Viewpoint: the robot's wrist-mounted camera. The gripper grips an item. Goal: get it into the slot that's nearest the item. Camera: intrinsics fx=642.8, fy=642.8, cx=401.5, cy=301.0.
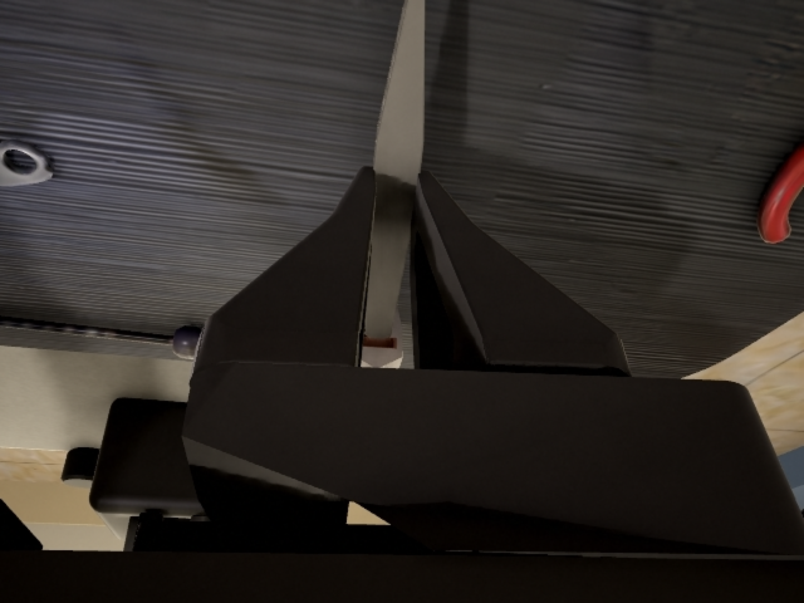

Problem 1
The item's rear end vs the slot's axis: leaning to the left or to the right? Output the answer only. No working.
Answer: left

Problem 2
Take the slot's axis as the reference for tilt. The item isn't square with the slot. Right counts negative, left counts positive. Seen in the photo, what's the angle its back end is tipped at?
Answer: 5°

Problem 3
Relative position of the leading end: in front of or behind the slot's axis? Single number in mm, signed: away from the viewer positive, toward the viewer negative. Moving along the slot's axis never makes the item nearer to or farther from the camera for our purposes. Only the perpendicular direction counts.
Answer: +1.7

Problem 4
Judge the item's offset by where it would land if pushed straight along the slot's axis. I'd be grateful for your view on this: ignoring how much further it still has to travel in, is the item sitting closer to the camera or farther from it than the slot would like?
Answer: farther

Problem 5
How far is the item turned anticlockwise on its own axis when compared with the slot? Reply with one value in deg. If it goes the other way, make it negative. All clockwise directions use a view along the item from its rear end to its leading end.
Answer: -1

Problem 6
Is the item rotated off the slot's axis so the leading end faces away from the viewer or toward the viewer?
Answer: toward

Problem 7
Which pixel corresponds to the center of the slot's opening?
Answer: (377, 342)

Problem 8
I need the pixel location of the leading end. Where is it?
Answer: (377, 336)

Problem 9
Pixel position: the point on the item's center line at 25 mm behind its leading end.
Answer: (383, 281)

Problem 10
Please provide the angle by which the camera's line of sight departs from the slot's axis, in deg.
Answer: 27

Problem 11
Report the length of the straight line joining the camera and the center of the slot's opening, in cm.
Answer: 19.3 cm

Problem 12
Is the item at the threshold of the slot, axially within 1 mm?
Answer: yes

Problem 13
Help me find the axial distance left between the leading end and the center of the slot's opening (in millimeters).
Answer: 0.6

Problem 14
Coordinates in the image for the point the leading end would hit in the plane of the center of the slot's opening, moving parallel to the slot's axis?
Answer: (377, 337)

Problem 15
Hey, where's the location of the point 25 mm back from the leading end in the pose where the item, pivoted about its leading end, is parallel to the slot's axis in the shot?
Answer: (389, 293)
